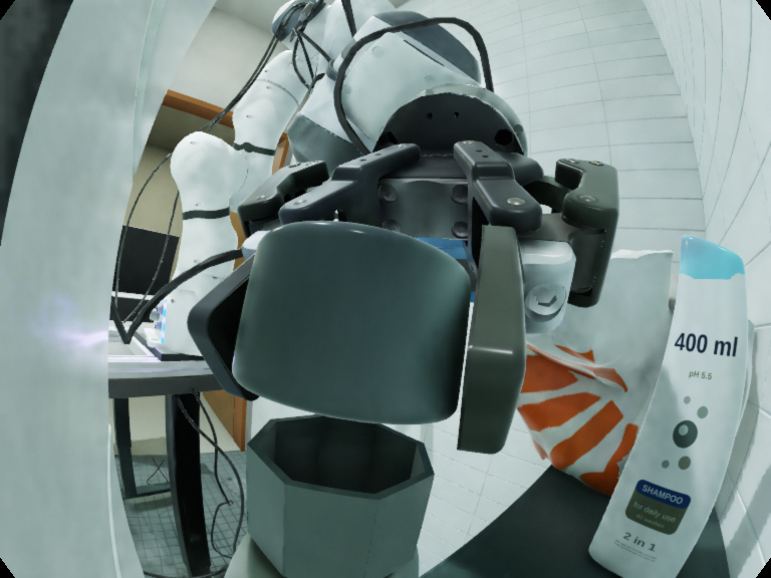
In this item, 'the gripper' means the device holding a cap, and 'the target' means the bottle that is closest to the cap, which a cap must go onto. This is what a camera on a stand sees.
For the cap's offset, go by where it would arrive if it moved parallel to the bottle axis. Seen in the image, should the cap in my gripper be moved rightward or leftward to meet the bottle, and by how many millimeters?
Rightward, 1.0 mm
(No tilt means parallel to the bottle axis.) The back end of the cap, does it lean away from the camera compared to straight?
Yes
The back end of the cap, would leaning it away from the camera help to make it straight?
No
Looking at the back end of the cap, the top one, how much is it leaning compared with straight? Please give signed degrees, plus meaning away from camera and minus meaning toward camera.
+10°
